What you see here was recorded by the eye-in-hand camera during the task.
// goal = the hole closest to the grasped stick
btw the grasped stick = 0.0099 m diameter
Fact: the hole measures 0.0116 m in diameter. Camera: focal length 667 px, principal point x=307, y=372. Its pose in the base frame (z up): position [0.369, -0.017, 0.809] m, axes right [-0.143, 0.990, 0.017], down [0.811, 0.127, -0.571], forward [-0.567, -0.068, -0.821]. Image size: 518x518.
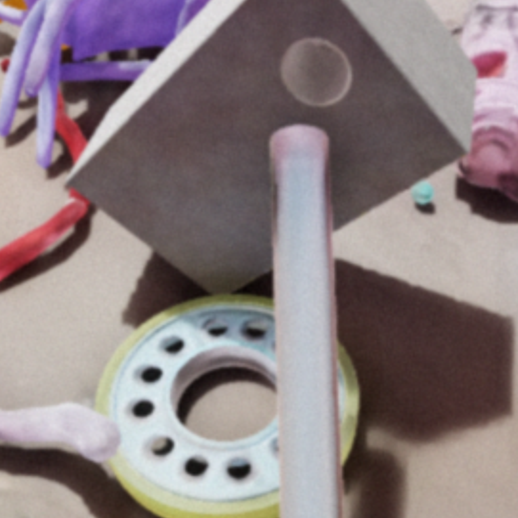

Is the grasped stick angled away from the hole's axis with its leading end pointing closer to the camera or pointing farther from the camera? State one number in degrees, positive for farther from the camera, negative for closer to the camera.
-22
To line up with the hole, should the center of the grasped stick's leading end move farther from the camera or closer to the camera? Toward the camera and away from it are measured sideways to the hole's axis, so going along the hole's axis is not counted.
Closer
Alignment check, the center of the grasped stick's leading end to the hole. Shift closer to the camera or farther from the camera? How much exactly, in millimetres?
4 mm closer
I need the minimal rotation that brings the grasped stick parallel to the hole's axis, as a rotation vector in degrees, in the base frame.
[-1, -26, -13]
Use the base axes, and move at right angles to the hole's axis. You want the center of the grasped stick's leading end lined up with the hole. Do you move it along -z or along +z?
+z
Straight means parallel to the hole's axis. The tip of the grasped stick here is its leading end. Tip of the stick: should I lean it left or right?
Right.
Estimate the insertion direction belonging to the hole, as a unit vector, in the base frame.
[-1.00, 0.05, 0.00]
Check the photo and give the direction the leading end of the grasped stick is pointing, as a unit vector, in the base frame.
[-0.89, -0.17, 0.43]
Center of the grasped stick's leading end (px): x=299, y=140
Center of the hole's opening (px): x=316, y=73
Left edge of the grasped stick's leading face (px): x=270, y=138
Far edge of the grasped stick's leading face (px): x=290, y=154
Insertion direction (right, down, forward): [0.19, -0.80, 0.56]
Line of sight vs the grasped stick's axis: 61 degrees
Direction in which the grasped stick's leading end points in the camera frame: [-0.03, -0.99, 0.16]
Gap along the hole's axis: 14 mm
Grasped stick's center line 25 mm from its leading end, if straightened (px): x=265, y=240
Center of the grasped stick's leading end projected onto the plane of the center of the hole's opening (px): x=314, y=95
